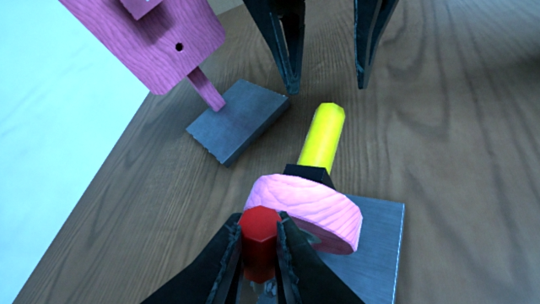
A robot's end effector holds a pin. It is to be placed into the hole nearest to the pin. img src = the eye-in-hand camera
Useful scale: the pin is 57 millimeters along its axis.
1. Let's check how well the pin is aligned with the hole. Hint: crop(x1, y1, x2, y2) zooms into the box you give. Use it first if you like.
crop(190, 204, 290, 304)
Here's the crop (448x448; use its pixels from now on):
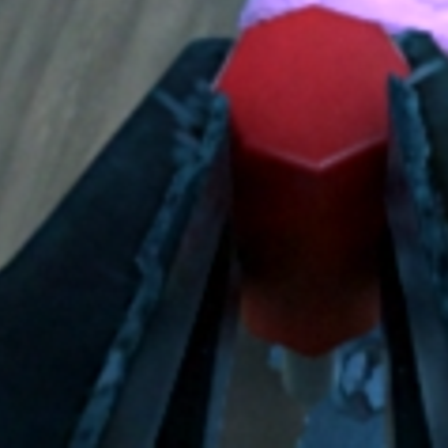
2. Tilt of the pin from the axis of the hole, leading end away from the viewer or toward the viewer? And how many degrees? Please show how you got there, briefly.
Leading end at (308, 399)
50 mm back along its center line: (314, 130)
If it were straight, that would be at (22, 296)
The difference has a component of 163.2 px toward the viewer
At about 10.17 px/mm, that's 163.2 / 10.17 = 16.0 mm
Its rear end leans asin(16.0 / 50) = 19° that way, so its leading end points away from the viewer
=> Away, 19 deg
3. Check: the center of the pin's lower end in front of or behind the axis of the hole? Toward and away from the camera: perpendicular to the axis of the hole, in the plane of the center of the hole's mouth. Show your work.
Leading end at (308, 399), hole at (362, 376)
Gap along the axis ≈ 13.9 mm
Pushed straight in, it lands at (360, 417)
Its miss has a component of 9.1 px toward the viewer
Scale that way ≈ 7.66 px/mm
Offset = 9.1 / 7.66 = 1.2 mm
=> In front
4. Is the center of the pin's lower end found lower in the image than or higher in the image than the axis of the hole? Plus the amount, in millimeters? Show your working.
Leading end at (308, 399), hole at (362, 376)
Gap along the axis ≈ 13.9 mm
Pushed straight in, it lands at (360, 417)
Its miss has a component of 39.2 px toward the bottom of the picture
Scale that way ≈ 9.57 px/mm
Offset = 39.2 / 9.57 = 4.1 mm
=> Lower, 4.1 mm
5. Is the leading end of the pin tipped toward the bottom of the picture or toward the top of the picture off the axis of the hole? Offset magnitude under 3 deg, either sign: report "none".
Down
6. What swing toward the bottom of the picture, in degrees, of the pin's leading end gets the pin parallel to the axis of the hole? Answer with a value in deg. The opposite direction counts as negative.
-22
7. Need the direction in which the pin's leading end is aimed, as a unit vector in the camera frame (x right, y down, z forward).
[-0.04, 0.79, 0.61]
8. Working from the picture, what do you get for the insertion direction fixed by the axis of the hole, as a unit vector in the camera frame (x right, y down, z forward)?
[0.41, 0.57, 0.71]
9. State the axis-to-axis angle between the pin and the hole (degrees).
29 deg
